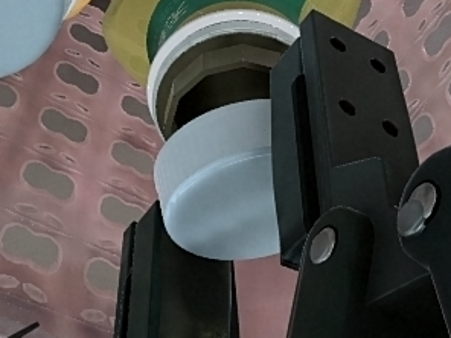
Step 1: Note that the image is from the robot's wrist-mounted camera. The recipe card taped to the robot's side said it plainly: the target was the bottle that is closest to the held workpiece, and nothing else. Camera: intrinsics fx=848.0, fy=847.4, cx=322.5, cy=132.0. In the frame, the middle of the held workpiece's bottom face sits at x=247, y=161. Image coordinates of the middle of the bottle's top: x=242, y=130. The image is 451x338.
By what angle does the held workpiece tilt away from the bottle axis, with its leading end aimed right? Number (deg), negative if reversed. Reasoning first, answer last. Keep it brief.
Leading end at x=247, y=161
10 mm back along its center line: x=257, y=199
If it were straight, that would be at x=250, y=189
The difference has a component of 5.9 px right
At about 5.02 px/mm, that's 5.9 / 5.02 = 1.2 mm
Its back end leans asin(1.2 / 10) = 7° that way, so its leading end points left
Final answer: -7
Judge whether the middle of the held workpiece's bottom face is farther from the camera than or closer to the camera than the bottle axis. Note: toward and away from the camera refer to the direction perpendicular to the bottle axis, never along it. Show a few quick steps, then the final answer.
Leading end at x=247, y=161, bottle at x=242, y=130
Gap along the axis ≈ 8.8 mm
Pushed straight on, it lands at x=245, y=137
Its miss has a component of 8.0 px farther from the camera
Scale that way ≈ 3.87 px/mm
Offset = 8.0 / 3.87 = 2.1 mm
Final answer: farther
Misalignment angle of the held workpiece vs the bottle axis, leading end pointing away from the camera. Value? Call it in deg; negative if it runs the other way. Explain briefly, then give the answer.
If it were straight, the held workpiece would be seen about 35° from end-on
It's seen about 54° from end-on
Its back end leans 54 - 35 = 19° farther from the camera, so its leading end points closer to the camera
Final answer: -19
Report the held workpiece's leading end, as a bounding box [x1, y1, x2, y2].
[154, 98, 337, 215]
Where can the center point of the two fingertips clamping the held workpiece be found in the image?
x=247, y=144
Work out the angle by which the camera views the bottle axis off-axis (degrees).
33
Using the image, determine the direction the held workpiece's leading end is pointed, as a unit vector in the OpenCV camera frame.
[-0.25, -0.76, 0.60]
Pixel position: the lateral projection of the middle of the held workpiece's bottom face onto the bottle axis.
x=244, y=153
